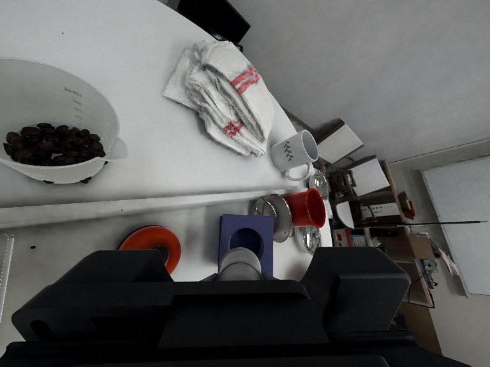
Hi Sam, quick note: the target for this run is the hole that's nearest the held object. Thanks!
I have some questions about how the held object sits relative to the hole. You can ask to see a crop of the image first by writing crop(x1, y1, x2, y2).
crop(160, 210, 290, 340)
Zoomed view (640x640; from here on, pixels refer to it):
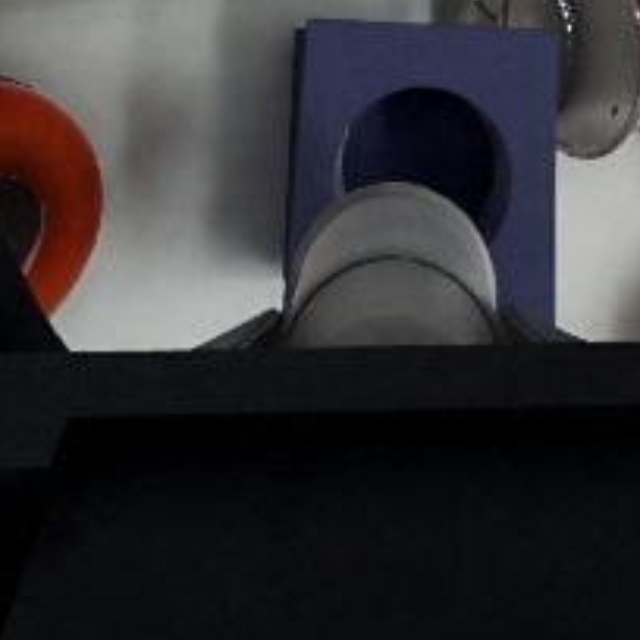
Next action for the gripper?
Shift the held object 8.6 mm right and 18.5 mm up in the image. Then slide it straight in.
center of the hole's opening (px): [423, 179]
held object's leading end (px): [392, 290]
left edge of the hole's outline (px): [333, 179]
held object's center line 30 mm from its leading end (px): [392, 335]
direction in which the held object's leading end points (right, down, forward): [-0.03, 0.24, 0.97]
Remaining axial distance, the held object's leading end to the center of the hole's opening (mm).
Unclear when looking along the axis: roughly 25 to 50 mm. A look from the side would settle it.
